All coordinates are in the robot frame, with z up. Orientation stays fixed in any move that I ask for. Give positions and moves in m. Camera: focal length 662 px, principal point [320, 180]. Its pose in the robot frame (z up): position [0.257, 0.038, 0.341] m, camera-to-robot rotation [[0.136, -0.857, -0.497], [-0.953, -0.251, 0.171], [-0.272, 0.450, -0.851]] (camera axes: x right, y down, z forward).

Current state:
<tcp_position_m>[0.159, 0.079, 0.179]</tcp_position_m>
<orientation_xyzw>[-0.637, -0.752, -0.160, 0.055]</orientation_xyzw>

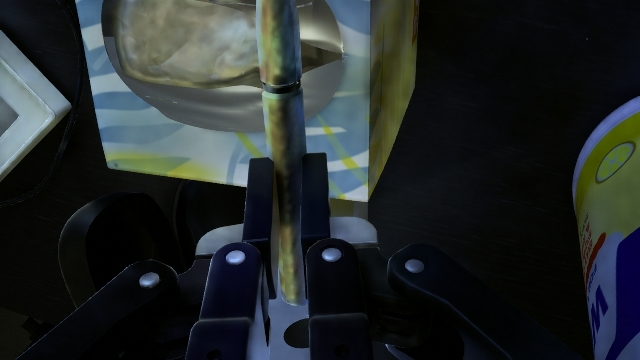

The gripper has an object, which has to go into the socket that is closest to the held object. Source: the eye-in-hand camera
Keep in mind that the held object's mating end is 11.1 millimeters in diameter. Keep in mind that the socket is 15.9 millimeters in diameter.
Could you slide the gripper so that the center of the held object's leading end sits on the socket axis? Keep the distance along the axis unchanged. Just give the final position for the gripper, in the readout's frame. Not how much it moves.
[0.159, 0.080, 0.176]
